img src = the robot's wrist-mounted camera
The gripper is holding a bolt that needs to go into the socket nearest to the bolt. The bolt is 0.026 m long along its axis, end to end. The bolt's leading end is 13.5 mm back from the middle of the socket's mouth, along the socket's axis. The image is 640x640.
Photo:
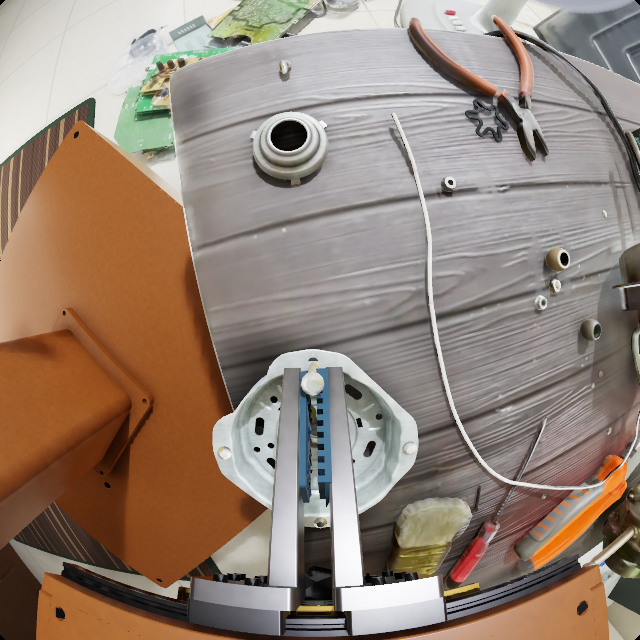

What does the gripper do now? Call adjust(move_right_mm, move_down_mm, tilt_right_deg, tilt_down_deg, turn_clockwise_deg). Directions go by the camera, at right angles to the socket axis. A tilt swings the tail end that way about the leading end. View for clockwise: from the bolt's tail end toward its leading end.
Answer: adjust(-0.5, 1.6, 1, 1, 0)
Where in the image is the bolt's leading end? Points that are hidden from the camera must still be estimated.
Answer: (314, 366)
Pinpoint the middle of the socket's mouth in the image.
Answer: (313, 362)
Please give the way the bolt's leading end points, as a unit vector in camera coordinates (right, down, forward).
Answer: [0.00, -0.08, 1.00]
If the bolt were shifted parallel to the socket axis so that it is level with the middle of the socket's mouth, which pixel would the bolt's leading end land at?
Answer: (314, 358)
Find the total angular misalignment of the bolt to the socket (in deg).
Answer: 2
